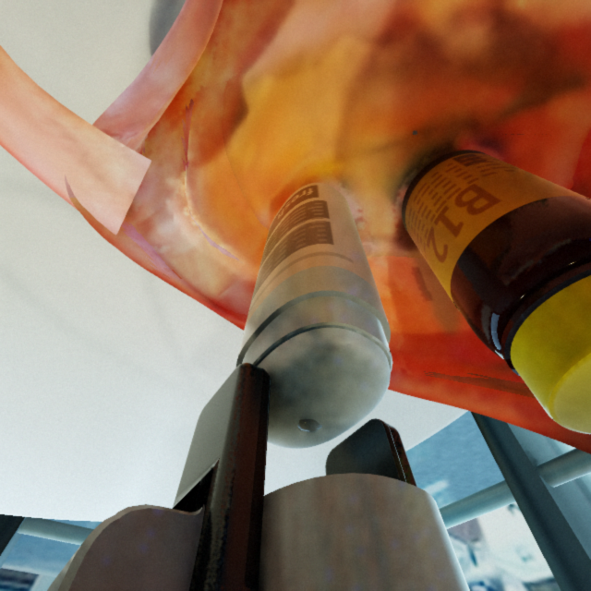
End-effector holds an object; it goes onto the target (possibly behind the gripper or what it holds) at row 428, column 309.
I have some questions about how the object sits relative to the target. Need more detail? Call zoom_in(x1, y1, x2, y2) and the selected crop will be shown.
zoom_in(160, 261, 490, 591)
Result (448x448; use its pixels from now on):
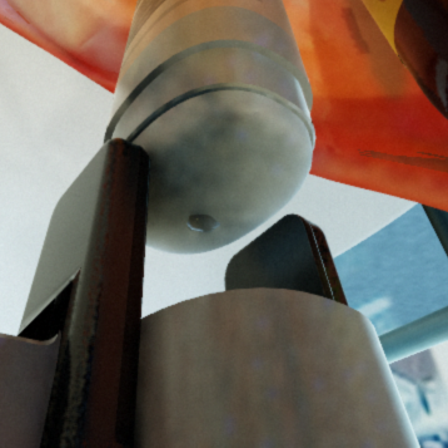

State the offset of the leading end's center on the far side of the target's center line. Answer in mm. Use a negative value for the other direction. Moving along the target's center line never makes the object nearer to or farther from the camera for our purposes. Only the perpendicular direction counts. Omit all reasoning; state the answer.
5.3

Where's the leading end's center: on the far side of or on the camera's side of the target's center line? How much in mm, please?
Far side, 5.3 mm

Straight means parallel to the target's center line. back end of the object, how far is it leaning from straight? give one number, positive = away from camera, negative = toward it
-2°

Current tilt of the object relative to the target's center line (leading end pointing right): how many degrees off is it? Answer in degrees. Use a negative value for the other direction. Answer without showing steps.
-4

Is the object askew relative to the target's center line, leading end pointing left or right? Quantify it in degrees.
Left, 4 deg

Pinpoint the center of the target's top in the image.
(203, 226)

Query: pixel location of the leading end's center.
(206, 376)

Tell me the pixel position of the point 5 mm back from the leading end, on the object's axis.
(210, 430)

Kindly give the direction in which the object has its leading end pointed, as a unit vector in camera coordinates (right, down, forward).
[-0.04, -0.55, 0.84]

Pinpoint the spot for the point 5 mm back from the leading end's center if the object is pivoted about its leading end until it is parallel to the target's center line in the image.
(207, 430)

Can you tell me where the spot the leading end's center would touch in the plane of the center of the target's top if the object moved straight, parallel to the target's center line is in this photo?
(204, 245)

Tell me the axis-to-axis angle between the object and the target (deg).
4 deg
